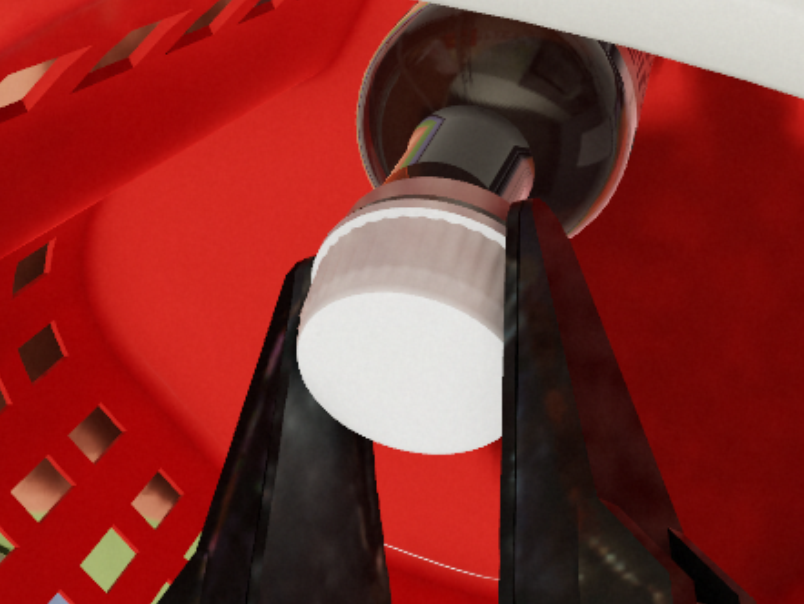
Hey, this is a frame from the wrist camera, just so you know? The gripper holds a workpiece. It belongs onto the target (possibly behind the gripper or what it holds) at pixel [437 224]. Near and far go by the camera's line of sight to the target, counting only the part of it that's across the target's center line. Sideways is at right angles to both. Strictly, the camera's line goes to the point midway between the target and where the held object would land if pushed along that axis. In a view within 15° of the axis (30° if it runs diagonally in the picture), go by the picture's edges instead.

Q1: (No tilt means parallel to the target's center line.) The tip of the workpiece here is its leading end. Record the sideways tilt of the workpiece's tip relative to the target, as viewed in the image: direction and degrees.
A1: Left, 7°
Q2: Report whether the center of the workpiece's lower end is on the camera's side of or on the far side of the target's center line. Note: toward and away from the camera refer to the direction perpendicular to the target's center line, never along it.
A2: Camera's side
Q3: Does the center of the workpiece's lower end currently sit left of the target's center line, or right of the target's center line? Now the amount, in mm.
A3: 2 mm right
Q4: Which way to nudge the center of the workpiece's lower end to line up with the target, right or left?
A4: Left
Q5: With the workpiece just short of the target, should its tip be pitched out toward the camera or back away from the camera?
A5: Back away from the camera
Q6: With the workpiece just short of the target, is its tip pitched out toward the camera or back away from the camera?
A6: Out toward the camera
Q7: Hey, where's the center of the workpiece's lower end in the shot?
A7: (444, 262)
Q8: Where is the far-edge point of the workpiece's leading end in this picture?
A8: (406, 329)
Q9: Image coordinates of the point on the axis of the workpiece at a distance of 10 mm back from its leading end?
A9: (421, 336)
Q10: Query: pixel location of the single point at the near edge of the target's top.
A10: (465, 169)
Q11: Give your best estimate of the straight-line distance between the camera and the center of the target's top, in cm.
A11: 11.8 cm
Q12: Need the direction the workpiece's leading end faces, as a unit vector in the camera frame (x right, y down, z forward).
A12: [0.23, -0.64, 0.73]
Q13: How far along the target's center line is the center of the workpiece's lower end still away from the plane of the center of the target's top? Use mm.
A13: 12 mm
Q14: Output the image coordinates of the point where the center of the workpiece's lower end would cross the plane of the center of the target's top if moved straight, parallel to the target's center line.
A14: (470, 211)
